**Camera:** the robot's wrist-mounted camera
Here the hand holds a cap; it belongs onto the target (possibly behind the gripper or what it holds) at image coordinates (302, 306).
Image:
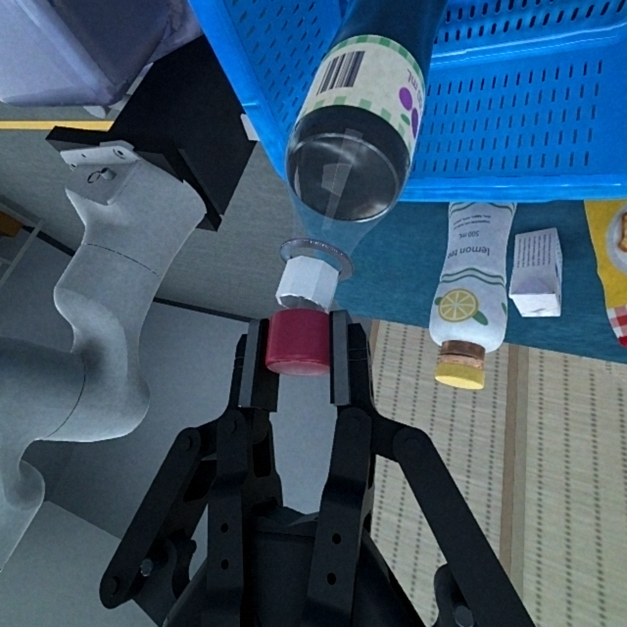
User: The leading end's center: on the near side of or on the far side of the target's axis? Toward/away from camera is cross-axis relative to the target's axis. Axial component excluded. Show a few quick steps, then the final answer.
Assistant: Leading end at (303, 322), target at (302, 306)
Gap along the axis ≈ 5.1 mm
Pushed straight on, it lands at (306, 312)
Its miss has a component of 4.6 px to the far side
Scale that way ≈ 0.71 px/mm
Offset = 4.6 / 0.71 = 6.5 mm
Final answer: Far side

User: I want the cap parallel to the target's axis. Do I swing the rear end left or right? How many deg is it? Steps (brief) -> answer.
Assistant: Leading end at (303, 322)
20 mm back along its center line: (300, 367)
If it were straight, that would be at (289, 366)
The difference has a component of 10.6 px right
At about 2.39 px/mm, that's 10.6 / 2.39 = 4.4 mm
Its rear end leans asin(4.4 / 20) = 13° that way, so its leading end points left
Final answer: 13 degrees left

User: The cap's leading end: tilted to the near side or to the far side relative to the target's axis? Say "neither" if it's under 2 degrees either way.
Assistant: Far side
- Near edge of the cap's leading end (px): (307, 308)
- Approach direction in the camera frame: [0.28, -0.91, 0.31]
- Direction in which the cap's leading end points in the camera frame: [0.04, -0.91, 0.42]
